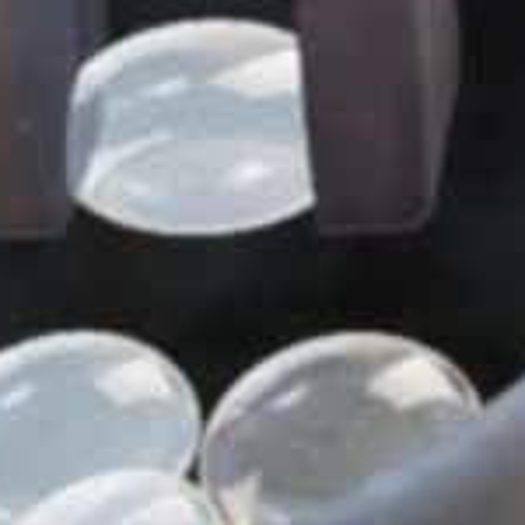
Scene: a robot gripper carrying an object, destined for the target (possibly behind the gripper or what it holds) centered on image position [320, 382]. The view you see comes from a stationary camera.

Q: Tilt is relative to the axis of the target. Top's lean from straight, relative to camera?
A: 6° away from the camera.
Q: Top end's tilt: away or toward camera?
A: away
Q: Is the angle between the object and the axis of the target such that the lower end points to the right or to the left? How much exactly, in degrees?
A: 11° left
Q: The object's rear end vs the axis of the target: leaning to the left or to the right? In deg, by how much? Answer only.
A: 11° right
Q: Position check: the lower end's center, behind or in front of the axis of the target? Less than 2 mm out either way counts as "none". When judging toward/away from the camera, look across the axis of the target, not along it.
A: none
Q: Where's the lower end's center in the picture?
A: [213, 180]
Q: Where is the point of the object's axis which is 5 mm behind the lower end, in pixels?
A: [205, 106]
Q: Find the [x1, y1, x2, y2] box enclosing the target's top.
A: [234, 326, 405, 439]
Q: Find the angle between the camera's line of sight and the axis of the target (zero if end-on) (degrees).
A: 53
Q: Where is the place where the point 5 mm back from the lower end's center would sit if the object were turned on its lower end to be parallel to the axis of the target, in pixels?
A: [191, 113]
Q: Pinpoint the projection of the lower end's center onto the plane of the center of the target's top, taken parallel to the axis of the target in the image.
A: [283, 396]
